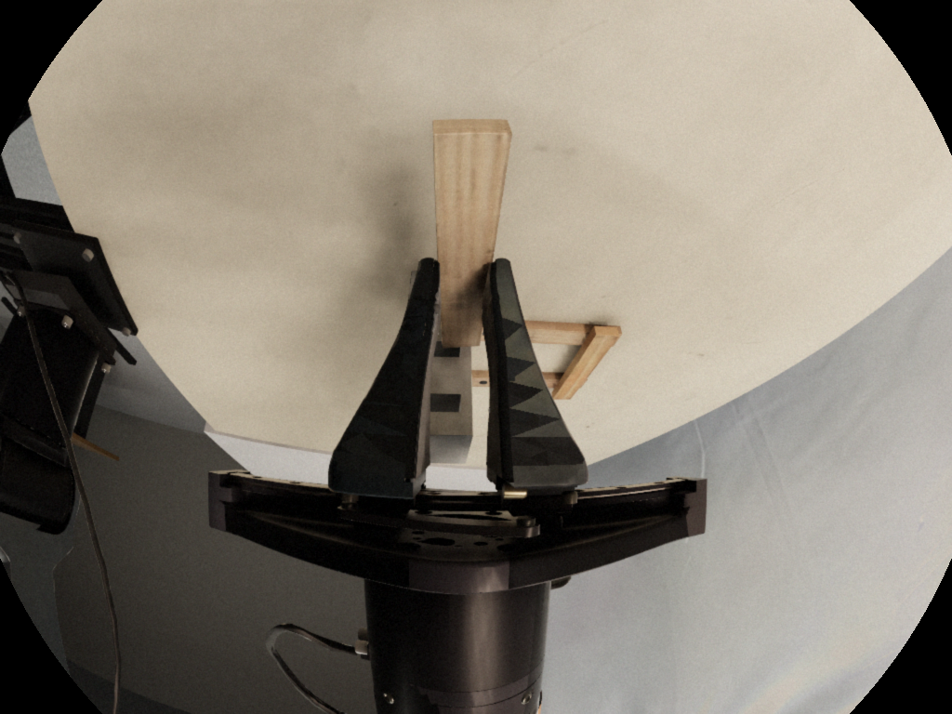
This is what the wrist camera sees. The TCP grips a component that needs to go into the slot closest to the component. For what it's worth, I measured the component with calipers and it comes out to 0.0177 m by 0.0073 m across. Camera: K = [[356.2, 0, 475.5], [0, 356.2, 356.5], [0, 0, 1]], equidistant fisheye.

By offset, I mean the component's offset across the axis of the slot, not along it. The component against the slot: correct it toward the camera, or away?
toward the camera
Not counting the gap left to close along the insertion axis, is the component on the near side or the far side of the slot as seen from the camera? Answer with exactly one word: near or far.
far
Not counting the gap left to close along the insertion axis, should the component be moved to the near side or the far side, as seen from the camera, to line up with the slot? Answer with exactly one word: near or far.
near
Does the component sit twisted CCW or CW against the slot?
It sits twisted 5° CCW.
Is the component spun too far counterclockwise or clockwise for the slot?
Counterclockwise
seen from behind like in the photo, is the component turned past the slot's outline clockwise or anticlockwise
anticlockwise
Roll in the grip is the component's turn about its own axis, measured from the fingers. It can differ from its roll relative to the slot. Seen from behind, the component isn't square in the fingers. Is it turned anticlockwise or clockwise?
anticlockwise
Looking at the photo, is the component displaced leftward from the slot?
No
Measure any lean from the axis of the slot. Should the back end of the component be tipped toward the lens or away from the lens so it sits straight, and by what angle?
Away from the lens, 6°
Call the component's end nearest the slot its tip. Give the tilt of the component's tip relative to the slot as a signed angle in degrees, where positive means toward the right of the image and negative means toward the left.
+2°
